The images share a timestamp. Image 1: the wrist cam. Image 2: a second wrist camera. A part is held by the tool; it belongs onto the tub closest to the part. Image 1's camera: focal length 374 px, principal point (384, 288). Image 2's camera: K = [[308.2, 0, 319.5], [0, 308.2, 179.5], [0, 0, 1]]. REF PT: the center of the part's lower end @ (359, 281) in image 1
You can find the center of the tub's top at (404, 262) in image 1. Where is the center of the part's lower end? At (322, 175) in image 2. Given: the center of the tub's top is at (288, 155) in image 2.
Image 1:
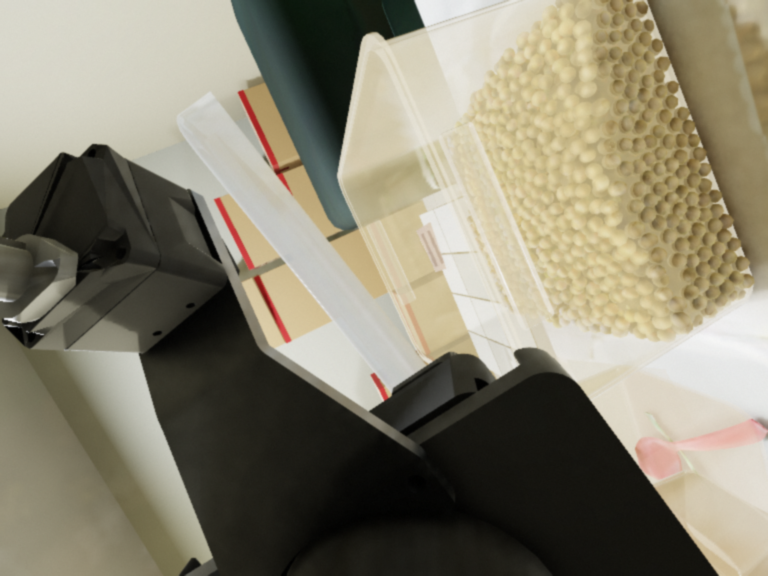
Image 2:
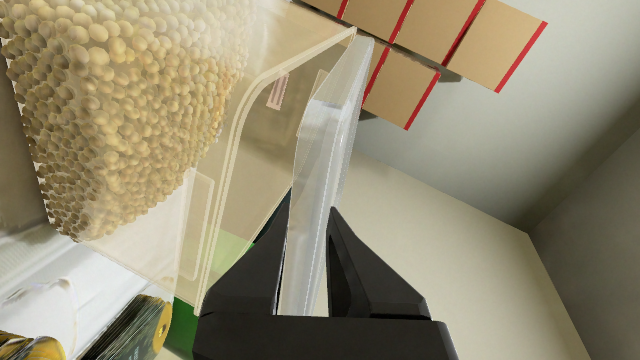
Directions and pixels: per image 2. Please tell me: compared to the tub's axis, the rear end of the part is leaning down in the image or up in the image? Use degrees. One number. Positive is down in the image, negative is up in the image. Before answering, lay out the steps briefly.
Leading end at (322, 175)
10 mm back along its center line: (333, 178)
If it were straight, that would be at (332, 180)
The difference has a component of 2.5 px up in the image
At about 1.05 px/mm, that's 2.5 / 1.05 = 2.4 mm
Its rear end leans asin(2.4 / 10) = 14° that way, so its leading end points down in the image
Answer: -14
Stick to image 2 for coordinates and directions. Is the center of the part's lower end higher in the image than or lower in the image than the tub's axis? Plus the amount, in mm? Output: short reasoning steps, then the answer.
Leading end at (322, 175), tub at (288, 155)
Gap along the axis ≈ 38.9 mm
Pushed straight on, it lands at (286, 157)
Its miss has a component of 2.9 px down in the image
Scale that way ≈ 1.04 px/mm
Offset = 2.9 / 1.04 = 2.8 mm
Answer: Lower, 2.8 mm
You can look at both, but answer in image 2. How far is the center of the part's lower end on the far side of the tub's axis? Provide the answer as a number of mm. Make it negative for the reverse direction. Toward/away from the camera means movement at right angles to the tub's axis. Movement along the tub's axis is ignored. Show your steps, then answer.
Image 2: leading end at (322, 175), tub at (288, 155)
Image 1: leading end at (359, 281), tub at (404, 262)
Let g be the gap along the axis, d the offset away from image 2's camera, and s the offset downward in image 2
s ≈ 2.8 mm
In image 2 it looks 38.3 mm out along the axis: 0.99 g + 0.17 d = 38.3
In image 1 it looks -2.2 mm across the axis (down is positive): -0.6 d - 0.8 s = -2.2
Solving: g = 38.7 mm, d = -0.1 mm
Answer: -0.1
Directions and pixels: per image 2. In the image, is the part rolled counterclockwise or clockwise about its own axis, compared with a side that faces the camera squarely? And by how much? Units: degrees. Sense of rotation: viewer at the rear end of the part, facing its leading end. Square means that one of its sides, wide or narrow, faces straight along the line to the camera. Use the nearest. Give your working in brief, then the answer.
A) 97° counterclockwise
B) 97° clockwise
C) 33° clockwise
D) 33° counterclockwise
Across its leading end, its midline runs from (310, 255) to (342, 54)
Square to the camera, that would run from (298, 288) to (348, 62)
So it's rolled about 33° counterclockwise
Answer: D
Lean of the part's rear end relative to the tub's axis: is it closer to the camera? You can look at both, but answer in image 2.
Yes
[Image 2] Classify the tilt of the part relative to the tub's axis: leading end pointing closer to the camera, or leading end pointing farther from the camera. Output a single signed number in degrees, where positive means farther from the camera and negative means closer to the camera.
3
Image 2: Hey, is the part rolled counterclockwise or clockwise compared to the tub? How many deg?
Clockwise, 1°
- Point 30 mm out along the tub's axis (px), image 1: (370, 278)
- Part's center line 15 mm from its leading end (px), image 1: (343, 293)
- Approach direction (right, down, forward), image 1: [0.89, -0.43, 0.16]
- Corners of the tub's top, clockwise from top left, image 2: (245, 86), (360, 24), (300, 174), (193, 326)
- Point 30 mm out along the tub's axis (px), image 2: (315, 169)
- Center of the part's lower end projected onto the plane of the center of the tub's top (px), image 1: (403, 259)
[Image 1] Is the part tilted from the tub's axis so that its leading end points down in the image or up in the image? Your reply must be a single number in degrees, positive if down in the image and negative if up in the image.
-13
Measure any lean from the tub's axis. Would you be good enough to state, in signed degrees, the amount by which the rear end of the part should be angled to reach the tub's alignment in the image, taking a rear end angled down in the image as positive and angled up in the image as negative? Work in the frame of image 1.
-13°
